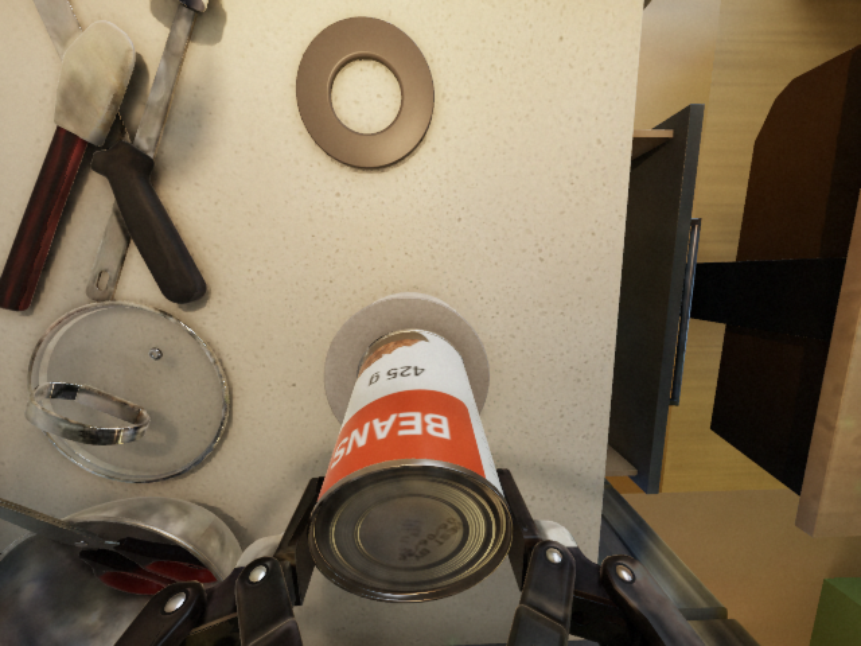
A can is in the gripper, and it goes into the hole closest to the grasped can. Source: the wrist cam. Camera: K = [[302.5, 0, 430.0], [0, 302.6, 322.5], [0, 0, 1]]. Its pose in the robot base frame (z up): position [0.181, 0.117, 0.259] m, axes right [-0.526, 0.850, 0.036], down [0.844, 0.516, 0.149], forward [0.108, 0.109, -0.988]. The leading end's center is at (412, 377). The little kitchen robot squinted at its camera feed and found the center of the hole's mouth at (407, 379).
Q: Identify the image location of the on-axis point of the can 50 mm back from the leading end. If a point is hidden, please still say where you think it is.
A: (412, 426)

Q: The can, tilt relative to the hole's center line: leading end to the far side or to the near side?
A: Near side

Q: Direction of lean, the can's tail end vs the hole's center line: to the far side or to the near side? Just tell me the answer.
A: Far side

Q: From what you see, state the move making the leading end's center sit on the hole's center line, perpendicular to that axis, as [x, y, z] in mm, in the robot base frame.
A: [7.3, -0.7, 0.0]

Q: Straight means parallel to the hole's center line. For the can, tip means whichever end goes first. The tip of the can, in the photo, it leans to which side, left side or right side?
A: left

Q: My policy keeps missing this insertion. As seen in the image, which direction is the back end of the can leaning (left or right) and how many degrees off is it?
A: Right, 2.2 degrees

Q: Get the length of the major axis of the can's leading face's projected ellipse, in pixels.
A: 106 px

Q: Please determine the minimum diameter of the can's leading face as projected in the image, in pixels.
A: 92 px

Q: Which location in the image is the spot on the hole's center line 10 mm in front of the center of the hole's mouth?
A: (406, 384)

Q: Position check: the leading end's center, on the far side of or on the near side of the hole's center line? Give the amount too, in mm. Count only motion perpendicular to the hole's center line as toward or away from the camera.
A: Near side, 6.3 mm

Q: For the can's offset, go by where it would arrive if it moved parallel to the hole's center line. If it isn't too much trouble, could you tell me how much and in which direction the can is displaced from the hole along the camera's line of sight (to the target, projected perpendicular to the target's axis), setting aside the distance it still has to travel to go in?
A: 6.3 mm toward the camera

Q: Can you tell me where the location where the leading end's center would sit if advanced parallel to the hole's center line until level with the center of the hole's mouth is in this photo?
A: (413, 372)

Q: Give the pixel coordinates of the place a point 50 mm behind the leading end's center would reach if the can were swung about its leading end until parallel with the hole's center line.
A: (411, 407)

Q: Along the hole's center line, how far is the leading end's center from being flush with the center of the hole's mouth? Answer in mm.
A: Unclear at this size: roughly 0 to 21 mm. A closer look would settle it.

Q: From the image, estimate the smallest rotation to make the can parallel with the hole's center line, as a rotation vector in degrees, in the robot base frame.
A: [8, -11, 0]

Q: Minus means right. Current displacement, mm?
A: -3.8 mm

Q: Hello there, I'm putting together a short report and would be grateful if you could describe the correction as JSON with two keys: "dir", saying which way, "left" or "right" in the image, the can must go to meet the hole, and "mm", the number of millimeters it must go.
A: {"dir": "left", "mm": 3.8}

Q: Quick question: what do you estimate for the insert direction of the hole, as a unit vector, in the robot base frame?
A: [0.00, 0.00, -1.00]

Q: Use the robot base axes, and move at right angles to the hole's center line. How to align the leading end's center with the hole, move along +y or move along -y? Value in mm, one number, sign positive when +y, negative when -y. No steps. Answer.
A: -0.7

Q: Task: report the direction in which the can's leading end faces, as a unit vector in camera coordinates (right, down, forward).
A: [-0.05, -0.37, 0.93]
